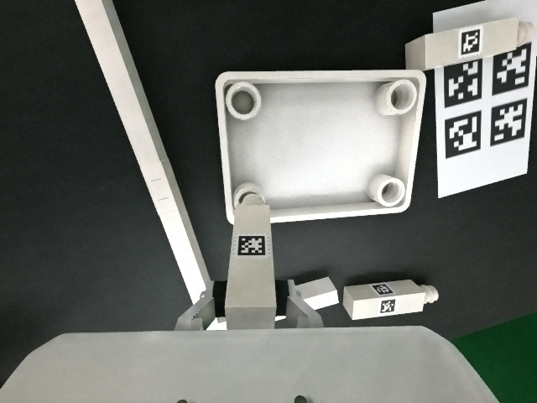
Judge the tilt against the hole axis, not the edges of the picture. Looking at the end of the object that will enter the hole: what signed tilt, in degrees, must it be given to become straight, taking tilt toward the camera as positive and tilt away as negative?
-17.9°
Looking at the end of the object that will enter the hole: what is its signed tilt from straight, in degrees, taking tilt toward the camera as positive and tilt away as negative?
17.9°
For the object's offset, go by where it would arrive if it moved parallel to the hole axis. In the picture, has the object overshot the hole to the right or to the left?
It has overshot to the right.
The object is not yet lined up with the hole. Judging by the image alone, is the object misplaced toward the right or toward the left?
Toward the right
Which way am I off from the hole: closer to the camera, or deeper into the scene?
Closer to the camera.
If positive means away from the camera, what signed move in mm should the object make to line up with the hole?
+3.3 mm
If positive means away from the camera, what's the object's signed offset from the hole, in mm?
-3.3 mm
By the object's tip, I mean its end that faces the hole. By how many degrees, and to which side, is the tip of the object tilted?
8.7° to the right
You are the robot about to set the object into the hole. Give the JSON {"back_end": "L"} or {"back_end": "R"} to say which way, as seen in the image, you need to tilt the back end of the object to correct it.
{"back_end": "R"}
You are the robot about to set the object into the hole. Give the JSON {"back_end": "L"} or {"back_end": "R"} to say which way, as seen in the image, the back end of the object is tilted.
{"back_end": "L"}
